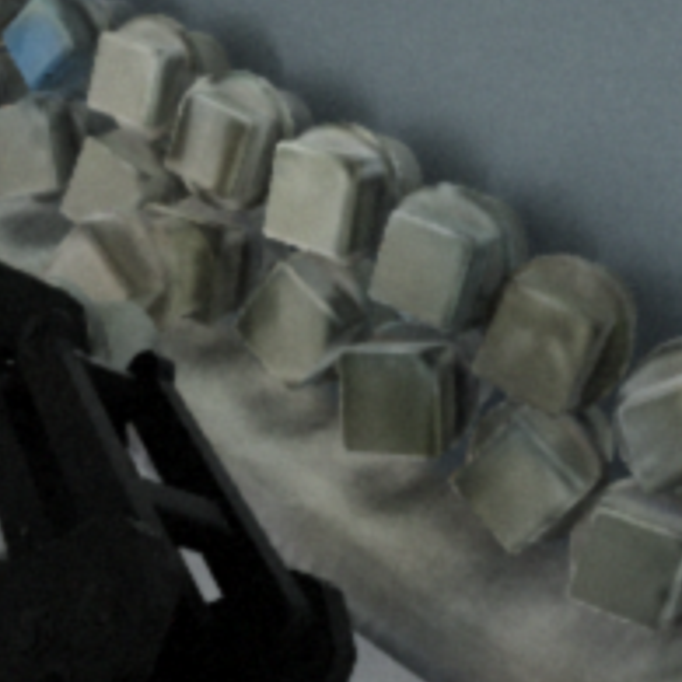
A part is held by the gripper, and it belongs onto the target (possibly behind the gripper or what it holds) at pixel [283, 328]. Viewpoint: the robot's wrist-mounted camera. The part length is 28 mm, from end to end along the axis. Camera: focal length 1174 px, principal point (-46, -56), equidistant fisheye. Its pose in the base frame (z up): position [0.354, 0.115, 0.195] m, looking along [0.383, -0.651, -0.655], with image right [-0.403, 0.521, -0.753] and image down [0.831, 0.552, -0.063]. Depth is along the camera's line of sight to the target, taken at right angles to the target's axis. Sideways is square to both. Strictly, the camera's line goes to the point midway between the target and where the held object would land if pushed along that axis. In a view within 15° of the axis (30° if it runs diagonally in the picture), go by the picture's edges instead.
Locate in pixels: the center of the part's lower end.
(123, 359)

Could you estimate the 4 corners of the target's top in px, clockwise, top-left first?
(278, 259), (343, 328), (288, 395), (227, 327)

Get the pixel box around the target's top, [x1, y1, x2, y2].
[227, 259, 343, 395]

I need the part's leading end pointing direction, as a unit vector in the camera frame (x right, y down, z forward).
[0.81, 0.19, 0.56]

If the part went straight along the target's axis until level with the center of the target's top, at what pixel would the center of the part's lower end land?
(264, 316)

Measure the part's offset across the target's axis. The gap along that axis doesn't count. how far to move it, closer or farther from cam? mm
closer, 3 mm

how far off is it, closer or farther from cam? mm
farther, 3 mm

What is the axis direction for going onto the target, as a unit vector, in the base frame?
[0.00, 0.00, -1.00]

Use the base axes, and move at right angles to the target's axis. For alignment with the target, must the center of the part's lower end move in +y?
yes

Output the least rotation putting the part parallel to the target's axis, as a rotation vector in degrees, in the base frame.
[-9, 3, 0]

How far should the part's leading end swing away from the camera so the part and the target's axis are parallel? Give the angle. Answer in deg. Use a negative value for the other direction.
2

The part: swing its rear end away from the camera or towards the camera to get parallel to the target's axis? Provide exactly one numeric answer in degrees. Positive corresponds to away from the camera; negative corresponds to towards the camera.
-2

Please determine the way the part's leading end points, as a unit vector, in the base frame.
[0.04, 0.16, -0.99]

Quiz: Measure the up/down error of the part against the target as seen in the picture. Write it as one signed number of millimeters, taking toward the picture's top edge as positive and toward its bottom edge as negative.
+3 mm

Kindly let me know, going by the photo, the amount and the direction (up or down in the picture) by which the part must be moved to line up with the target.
Down, 3 mm

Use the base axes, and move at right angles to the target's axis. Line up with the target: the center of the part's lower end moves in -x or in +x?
-x
